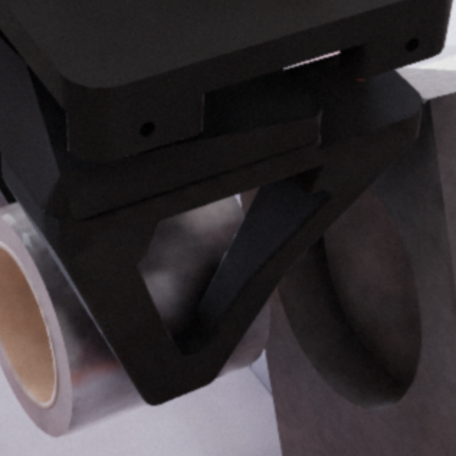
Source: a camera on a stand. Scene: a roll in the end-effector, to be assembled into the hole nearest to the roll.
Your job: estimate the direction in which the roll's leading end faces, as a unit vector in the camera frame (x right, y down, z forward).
[0.83, -0.27, 0.48]
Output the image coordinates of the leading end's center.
(213, 259)
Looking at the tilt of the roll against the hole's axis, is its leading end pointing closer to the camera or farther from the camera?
closer
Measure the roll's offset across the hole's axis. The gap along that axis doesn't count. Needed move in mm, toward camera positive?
27 mm
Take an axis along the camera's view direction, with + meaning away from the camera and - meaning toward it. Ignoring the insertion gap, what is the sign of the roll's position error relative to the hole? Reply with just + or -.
+
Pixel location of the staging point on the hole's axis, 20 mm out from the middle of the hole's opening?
(252, 310)
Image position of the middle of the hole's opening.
(340, 281)
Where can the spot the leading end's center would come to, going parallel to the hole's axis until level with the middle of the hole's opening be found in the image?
(260, 245)
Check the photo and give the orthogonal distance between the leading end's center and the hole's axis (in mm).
30 mm
